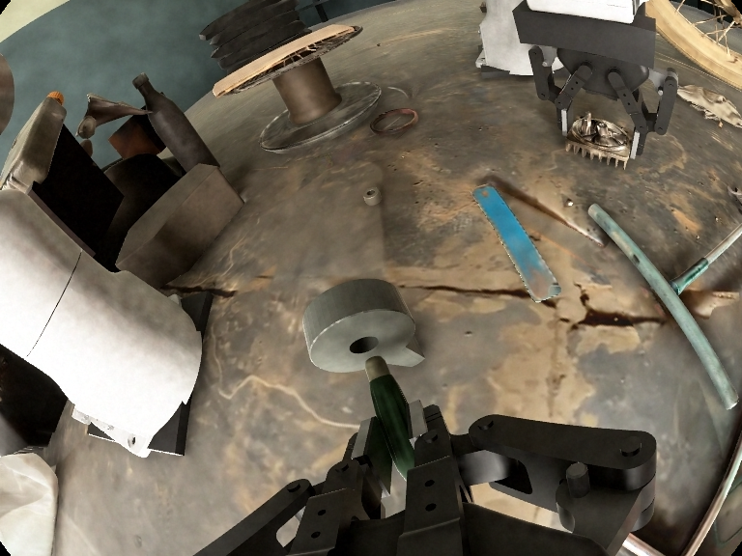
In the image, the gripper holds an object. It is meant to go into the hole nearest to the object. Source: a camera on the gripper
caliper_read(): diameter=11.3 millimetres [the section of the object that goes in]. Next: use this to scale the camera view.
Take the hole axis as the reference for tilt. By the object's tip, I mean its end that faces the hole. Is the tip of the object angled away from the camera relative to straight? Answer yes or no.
no
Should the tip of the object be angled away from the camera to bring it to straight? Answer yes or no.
yes
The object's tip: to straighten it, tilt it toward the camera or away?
Away, by 7.3°.
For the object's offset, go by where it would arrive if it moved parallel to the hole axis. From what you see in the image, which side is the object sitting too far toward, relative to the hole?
The right
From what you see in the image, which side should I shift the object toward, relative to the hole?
The left
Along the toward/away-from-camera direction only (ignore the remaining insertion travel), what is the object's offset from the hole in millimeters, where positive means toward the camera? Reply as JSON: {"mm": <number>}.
{"mm": -2.0}
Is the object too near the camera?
No
